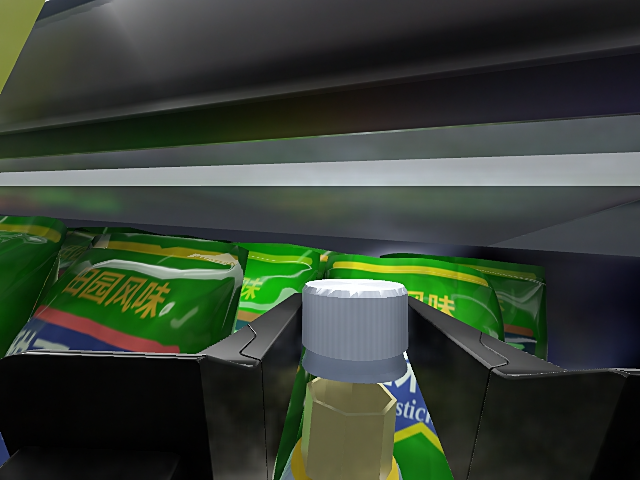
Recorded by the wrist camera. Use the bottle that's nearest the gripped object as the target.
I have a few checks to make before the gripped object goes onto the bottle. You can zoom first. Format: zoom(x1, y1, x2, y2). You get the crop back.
zoom(250, 220, 470, 440)
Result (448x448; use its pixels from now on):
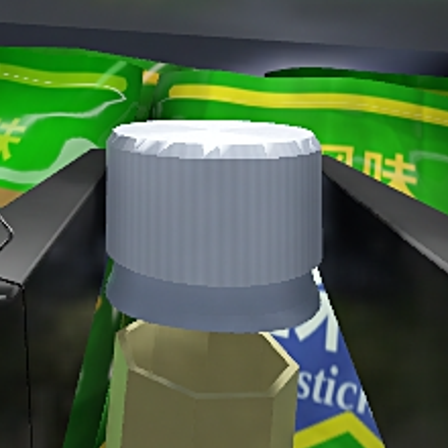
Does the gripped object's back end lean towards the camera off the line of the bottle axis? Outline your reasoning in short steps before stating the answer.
If it were straight, the gripped object would be seen about 71° from end-on
It's seen about 69° from end-on
Its back end leans 71 - 69 = 2° towards the camera, so its bottom points away from the camera
Answer: yes
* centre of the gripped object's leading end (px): [211, 282]
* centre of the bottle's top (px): [204, 348]
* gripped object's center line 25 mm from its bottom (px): [211, 137]
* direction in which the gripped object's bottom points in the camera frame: [-0.01, 1.00, -0.04]
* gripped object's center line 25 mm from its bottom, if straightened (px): [223, 138]
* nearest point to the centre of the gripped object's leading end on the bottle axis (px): [210, 283]
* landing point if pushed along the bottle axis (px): [205, 348]
